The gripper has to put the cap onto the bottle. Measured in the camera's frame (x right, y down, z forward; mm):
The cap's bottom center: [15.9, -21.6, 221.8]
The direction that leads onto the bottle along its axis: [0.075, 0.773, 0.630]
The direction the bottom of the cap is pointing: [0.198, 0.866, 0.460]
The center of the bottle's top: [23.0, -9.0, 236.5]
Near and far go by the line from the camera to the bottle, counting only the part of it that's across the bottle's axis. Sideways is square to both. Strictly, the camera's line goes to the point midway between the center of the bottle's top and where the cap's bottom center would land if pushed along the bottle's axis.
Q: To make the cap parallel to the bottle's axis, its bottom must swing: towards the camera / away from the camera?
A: away
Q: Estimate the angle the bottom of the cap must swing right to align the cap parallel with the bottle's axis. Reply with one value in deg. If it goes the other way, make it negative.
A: -8
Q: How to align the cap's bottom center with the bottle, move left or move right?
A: right
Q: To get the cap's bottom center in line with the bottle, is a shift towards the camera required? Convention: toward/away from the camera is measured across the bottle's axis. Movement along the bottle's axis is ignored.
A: no
